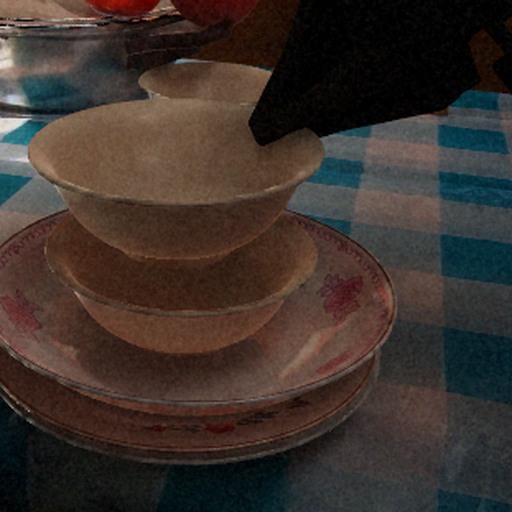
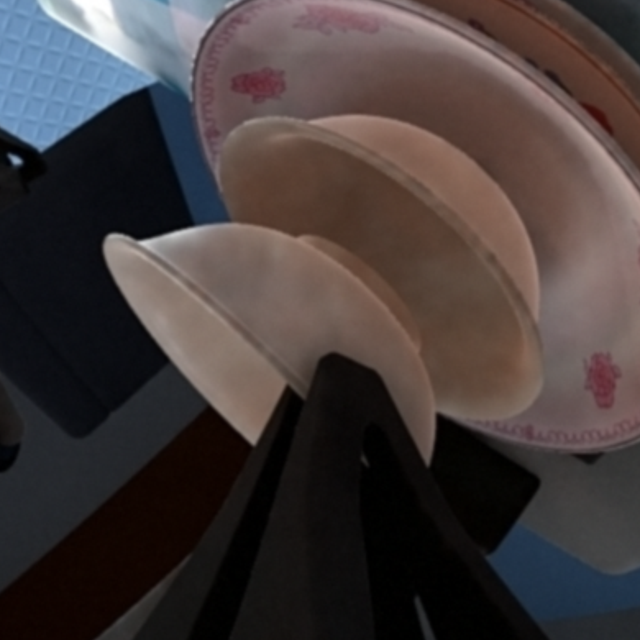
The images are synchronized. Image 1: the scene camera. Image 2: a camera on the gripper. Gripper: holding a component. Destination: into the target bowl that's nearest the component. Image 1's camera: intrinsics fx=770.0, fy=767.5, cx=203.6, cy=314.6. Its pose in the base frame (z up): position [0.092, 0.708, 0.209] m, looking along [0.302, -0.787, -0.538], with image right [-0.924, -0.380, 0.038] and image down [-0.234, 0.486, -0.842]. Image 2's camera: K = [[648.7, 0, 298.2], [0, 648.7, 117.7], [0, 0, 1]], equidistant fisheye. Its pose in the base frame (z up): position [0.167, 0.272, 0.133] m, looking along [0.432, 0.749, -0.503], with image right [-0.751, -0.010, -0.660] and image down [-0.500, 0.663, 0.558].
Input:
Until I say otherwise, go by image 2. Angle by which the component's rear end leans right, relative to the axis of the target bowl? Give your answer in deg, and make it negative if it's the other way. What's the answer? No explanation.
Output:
-1

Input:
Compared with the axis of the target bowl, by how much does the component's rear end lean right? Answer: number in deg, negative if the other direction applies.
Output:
-1

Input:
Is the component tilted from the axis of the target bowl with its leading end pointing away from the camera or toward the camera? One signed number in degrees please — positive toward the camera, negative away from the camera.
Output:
+1

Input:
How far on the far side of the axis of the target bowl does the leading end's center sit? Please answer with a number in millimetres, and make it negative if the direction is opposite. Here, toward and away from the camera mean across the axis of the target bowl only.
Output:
+4.5
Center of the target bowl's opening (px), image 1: (183, 243)
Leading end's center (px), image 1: (177, 241)
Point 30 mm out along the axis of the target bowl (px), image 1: (185, 177)
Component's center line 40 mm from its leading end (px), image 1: (176, 150)
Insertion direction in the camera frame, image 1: [-0.04, 0.84, 0.54]
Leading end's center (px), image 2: (353, 299)
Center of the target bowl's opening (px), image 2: (363, 287)
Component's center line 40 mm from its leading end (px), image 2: (255, 397)
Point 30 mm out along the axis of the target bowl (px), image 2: (293, 362)
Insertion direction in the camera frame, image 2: [0.66, -0.56, 0.50]
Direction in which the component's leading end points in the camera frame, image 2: [0.68, -0.55, 0.49]
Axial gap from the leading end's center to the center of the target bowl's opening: 2.9 mm
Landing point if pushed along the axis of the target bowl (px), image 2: (359, 292)
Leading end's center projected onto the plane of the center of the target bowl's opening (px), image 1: (177, 247)

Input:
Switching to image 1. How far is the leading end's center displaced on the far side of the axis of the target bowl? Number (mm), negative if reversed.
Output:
-3.7

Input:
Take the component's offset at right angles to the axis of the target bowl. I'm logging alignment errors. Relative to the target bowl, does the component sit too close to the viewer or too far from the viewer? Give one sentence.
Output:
It sits too close to the viewer.
